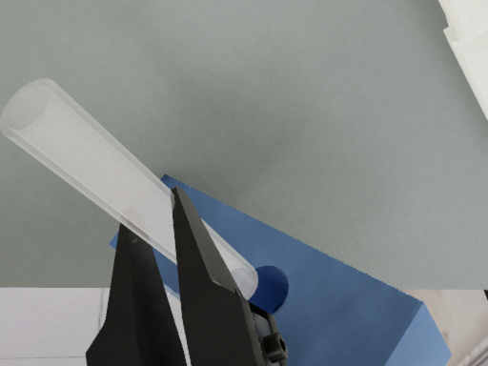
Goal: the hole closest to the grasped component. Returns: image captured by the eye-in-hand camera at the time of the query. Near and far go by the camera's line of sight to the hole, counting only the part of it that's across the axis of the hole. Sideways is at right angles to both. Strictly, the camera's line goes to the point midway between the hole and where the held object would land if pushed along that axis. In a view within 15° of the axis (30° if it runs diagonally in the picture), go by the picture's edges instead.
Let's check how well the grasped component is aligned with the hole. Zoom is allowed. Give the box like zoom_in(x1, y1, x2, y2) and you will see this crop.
zoom_in(180, 216, 330, 366)
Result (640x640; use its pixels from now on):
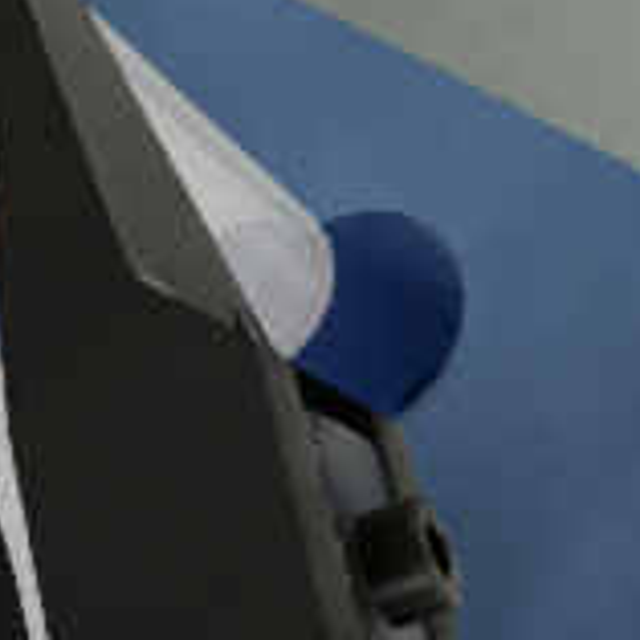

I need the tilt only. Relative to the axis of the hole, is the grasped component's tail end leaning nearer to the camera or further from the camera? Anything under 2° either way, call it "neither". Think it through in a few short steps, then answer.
Leading end at (248, 286)
10 mm back along its center line: (183, 231)
If it were straight, that would be at (180, 219)
The difference has a component of 9.7 px nearer to the camera
At about 11.57 px/mm, that's 9.7 / 11.57 = 0.8 mm
Its tail end leans asin(0.8 / 10) = 5° that way, so its leading end points further from the camera
Final answer: Nearer

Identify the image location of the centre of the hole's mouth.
(351, 320)

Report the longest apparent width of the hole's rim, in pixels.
244 px

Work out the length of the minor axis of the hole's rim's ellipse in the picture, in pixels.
197 px

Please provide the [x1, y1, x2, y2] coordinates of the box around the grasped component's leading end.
[164, 199, 334, 376]

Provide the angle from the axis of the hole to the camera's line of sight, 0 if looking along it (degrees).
36°

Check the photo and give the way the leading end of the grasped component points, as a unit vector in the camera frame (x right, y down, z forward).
[0.42, 0.49, 0.76]

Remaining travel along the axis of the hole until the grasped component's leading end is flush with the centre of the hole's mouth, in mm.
11.6 mm

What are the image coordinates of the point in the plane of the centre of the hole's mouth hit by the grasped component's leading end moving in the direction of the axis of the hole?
(320, 356)

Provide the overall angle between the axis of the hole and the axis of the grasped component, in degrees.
5°
